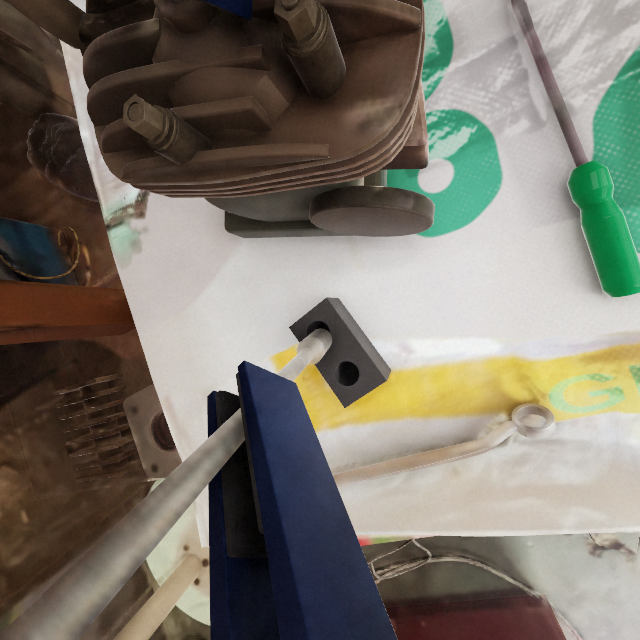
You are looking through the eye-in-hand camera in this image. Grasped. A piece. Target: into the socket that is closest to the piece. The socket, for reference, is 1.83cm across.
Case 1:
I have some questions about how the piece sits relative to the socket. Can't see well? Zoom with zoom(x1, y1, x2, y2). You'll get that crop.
zoom(270, 300, 370, 400)
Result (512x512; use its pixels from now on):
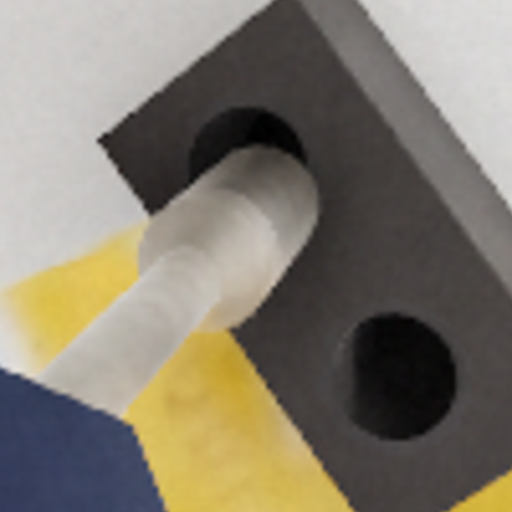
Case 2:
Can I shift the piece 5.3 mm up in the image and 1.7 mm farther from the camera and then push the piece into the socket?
No. Swing the piece's back end 8° up in the image and 3° farther from the camera, pivoting on its leading end. Then make that move, and guide it straight in.
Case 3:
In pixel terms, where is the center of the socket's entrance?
[246, 168]
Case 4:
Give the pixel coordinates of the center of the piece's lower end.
[262, 202]
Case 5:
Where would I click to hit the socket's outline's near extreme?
[304, 150]
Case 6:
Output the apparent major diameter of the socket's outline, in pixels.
125
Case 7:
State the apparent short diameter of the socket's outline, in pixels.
118
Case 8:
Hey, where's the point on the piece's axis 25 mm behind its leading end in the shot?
[221, 245]
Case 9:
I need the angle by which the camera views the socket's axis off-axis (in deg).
19
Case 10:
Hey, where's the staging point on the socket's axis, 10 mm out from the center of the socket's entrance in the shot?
[224, 175]
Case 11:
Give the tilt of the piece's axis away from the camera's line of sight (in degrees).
18
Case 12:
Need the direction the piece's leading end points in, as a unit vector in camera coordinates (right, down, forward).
[0.21, -0.16, 0.96]
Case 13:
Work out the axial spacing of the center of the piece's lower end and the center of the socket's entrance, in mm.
2.9
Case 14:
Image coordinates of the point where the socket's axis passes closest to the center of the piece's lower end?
[240, 170]
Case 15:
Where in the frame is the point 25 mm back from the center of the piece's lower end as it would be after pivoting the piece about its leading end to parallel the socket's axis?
[203, 223]
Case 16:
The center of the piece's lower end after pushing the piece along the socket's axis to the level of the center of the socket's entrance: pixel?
[268, 199]
